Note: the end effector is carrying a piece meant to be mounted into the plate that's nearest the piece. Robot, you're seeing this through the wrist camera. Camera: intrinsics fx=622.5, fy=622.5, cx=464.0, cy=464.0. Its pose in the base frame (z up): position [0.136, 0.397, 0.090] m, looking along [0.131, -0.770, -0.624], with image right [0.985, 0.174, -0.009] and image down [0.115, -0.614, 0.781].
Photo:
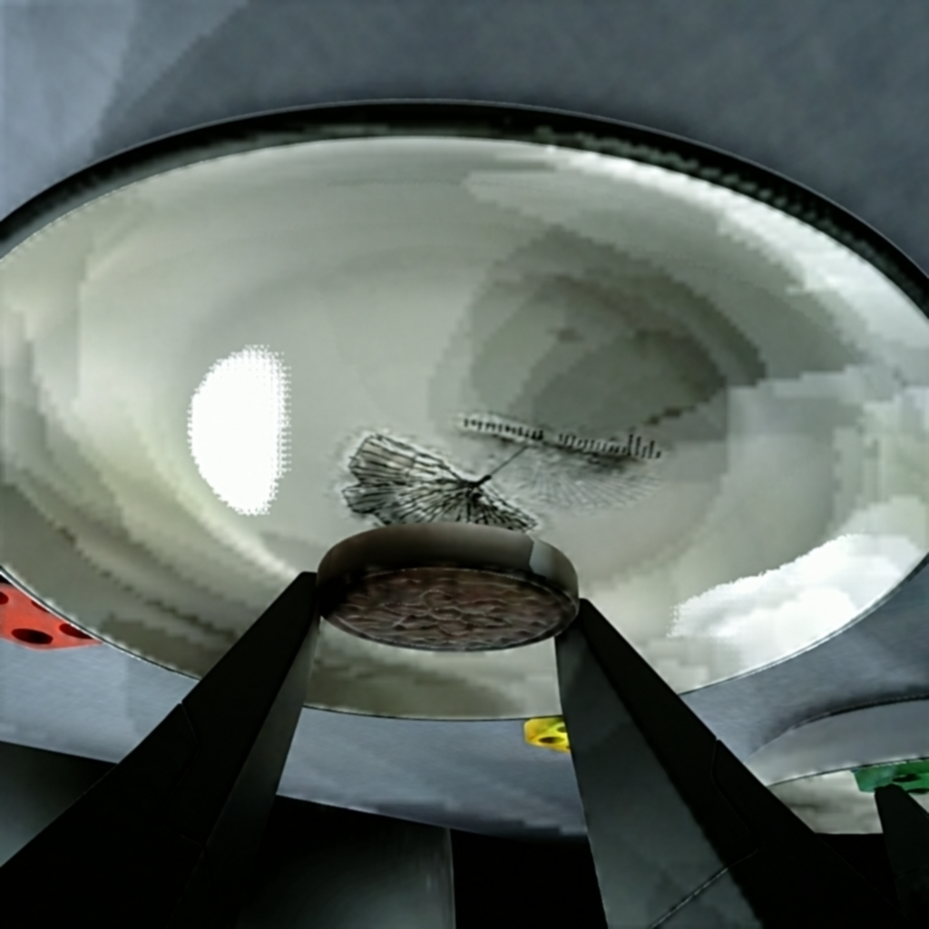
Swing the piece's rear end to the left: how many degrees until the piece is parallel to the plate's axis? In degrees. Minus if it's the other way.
-1
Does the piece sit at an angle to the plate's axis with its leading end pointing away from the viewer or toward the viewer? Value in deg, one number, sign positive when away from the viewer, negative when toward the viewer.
-5
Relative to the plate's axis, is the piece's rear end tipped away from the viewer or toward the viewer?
away
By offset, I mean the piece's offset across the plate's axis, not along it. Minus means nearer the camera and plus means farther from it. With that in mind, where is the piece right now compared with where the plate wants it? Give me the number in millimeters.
-9.5 mm
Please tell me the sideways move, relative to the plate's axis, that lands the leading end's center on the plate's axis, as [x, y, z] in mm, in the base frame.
[2.1, -9.2, 0.0]
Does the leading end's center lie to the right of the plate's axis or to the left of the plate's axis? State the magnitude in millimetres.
0.7 mm left
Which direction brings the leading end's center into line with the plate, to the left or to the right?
right
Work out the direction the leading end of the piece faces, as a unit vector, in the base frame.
[0.00, 0.10, -1.00]
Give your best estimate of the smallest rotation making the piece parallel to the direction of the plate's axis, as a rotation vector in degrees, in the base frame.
[-6, 0, 0]
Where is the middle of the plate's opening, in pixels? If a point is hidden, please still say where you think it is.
x=451, y=586
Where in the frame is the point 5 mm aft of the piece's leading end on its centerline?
x=446, y=602
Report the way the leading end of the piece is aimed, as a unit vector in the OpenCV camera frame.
[0.03, -0.84, 0.55]
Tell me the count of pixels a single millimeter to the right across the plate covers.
5.0
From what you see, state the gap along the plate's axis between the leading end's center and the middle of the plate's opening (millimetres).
2.9
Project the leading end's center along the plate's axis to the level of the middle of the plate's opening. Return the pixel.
x=448, y=562
